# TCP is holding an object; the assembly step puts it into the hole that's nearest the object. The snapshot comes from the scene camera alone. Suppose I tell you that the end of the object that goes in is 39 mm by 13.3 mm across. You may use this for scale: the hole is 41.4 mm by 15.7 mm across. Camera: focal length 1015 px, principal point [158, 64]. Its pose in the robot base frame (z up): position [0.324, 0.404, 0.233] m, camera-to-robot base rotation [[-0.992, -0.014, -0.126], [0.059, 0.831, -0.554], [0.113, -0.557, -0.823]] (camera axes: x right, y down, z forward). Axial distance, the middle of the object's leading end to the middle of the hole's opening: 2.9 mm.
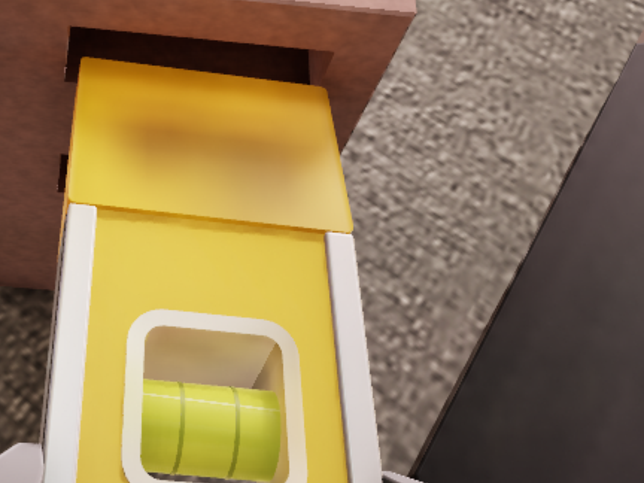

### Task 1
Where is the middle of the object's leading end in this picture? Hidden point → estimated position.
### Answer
[200, 87]

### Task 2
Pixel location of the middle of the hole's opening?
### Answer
[195, 67]

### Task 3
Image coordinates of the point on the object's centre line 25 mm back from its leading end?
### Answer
[201, 219]

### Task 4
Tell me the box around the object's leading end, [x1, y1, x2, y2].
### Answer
[76, 54, 326, 117]

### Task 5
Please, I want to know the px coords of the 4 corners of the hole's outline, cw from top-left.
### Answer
[67, 25], [335, 51], [311, 104], [64, 81]

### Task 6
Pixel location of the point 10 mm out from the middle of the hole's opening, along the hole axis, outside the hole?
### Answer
[194, 120]

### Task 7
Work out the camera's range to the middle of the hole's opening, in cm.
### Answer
16.2 cm

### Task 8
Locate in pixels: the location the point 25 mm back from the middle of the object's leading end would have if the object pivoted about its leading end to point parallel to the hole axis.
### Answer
[197, 231]

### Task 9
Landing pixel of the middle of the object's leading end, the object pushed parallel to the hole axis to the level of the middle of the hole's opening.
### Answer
[200, 72]

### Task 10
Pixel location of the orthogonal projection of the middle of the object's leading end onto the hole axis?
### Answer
[195, 82]

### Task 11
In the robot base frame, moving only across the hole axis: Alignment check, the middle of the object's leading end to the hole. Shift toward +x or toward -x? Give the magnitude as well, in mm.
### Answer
1.0 mm +x

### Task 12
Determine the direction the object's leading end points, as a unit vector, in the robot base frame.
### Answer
[-0.10, -0.99, -0.13]

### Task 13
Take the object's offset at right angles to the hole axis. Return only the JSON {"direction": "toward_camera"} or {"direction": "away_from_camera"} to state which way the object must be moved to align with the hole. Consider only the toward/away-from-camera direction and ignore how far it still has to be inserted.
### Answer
{"direction": "toward_camera"}

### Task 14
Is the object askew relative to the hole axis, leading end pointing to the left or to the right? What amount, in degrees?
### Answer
1 degree left

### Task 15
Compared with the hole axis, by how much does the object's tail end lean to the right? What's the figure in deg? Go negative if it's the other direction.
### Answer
1

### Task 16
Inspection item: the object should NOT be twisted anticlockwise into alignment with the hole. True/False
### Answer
False

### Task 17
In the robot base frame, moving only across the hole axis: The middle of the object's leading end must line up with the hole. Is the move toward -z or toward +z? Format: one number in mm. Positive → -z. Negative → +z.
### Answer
-1.3

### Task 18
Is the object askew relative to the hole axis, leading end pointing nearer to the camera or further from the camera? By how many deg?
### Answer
8 degrees further

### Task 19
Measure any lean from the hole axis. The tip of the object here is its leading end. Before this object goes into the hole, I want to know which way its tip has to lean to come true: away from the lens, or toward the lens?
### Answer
Toward the lens

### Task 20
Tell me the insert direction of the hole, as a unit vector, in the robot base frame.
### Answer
[-0.10, -1.00, 0.00]
